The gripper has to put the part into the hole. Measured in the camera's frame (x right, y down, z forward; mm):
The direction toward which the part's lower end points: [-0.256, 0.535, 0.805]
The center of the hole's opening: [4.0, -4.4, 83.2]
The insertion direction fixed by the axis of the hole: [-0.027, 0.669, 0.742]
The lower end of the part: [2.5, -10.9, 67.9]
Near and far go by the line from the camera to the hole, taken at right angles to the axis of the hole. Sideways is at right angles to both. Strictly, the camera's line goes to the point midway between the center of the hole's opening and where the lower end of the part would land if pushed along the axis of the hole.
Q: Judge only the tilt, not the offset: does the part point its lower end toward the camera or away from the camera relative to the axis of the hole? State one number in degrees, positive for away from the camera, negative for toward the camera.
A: 7
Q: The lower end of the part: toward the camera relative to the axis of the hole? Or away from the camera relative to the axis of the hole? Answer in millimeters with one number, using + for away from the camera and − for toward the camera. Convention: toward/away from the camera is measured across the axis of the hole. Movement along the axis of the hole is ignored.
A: -5.6
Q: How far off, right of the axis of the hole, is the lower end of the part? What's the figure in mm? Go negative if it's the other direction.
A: -1.4
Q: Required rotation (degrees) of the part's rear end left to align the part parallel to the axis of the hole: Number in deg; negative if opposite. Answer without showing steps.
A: 14
